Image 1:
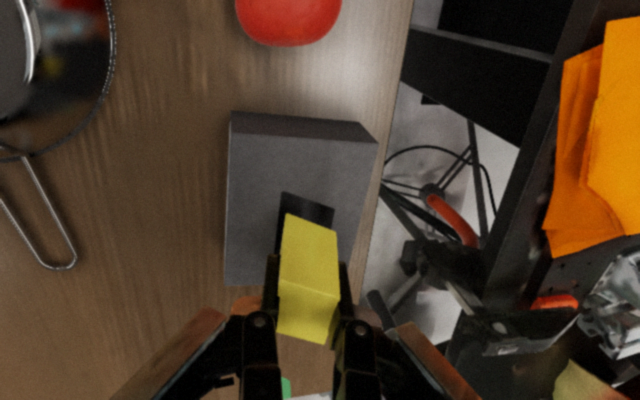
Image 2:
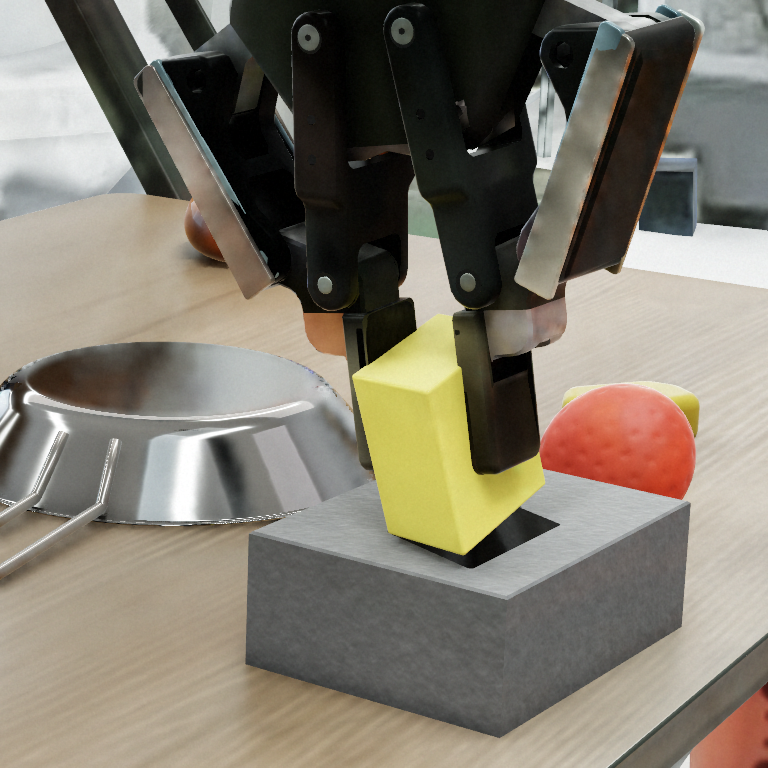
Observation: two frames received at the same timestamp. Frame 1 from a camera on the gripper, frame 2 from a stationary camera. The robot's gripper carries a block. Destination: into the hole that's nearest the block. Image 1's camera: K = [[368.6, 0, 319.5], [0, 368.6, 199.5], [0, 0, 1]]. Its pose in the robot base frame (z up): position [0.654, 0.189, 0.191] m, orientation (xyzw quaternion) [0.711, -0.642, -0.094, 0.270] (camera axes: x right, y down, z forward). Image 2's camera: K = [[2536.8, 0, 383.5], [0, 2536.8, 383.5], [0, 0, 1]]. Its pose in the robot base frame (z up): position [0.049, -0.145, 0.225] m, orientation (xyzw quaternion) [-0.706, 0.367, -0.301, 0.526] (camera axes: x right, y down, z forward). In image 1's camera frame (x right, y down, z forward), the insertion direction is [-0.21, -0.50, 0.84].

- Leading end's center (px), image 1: (306, 248)
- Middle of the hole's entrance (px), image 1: (303, 233)
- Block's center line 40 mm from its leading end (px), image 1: (304, 315)
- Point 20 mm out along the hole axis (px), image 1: (310, 257)
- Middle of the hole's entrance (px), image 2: (474, 528)
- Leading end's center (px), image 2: (467, 509)
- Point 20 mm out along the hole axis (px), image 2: (478, 447)
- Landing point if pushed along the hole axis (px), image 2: (466, 534)
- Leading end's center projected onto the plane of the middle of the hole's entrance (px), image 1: (304, 241)
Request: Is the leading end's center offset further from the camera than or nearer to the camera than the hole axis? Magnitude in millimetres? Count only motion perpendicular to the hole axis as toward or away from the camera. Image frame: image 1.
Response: Further, 5.1 mm
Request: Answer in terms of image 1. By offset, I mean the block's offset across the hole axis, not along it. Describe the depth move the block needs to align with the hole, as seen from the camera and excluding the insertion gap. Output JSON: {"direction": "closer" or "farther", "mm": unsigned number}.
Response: {"direction": "closer", "mm": 5.1}
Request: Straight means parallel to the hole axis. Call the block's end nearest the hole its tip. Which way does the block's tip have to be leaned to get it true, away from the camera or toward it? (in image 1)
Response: Away
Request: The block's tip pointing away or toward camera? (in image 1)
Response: toward
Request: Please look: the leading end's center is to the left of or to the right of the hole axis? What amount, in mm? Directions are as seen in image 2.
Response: Left, 1.8 mm
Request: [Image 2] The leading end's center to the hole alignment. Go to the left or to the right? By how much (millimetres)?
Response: Right, 1.8 mm
